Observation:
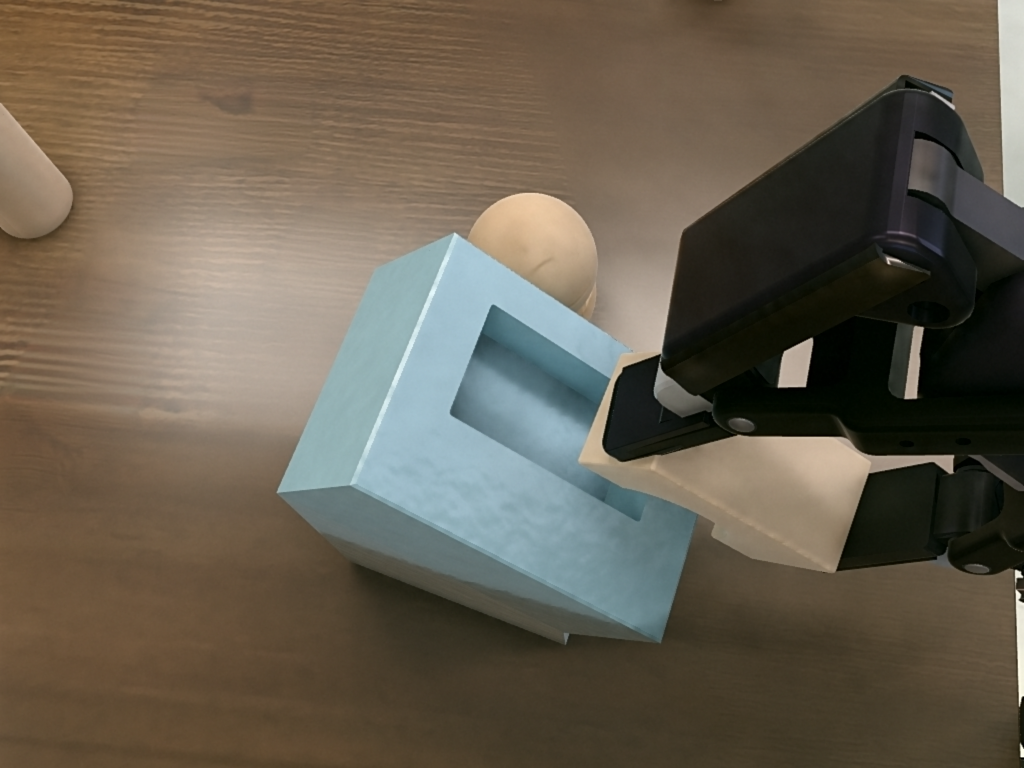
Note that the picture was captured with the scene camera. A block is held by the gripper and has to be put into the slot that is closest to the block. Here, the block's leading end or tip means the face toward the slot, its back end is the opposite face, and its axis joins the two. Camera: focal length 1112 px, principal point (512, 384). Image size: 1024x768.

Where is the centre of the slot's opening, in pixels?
(568, 416)

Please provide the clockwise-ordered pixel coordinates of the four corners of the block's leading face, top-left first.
(619, 352), (787, 456), (751, 559), (575, 462)

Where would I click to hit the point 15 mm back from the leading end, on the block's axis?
(728, 462)

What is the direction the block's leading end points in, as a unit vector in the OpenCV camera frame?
[-0.50, 0.01, 0.86]

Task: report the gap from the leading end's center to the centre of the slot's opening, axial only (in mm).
13

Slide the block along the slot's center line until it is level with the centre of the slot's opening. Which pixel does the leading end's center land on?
(654, 462)

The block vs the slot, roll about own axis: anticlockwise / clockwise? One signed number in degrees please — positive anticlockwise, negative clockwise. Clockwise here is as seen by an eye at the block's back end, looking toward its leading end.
1.2

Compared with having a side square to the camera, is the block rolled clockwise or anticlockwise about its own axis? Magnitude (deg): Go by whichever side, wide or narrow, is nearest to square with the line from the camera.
20.9° clockwise

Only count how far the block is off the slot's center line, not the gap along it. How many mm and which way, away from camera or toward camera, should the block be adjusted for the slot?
26 mm toward the camera.

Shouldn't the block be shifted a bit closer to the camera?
Yes

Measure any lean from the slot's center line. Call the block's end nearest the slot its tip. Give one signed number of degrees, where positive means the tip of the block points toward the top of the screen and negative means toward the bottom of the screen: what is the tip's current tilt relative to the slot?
6.1

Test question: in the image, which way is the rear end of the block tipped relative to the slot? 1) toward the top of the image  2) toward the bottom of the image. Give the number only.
2

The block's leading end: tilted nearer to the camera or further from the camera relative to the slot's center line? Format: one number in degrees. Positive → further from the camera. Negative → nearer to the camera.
4.1

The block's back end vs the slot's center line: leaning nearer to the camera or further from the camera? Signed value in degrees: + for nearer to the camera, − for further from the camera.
4.1

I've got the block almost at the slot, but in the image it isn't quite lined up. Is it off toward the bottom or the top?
bottom

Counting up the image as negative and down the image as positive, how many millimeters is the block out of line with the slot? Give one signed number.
+14 mm

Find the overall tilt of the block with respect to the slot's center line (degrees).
7.4
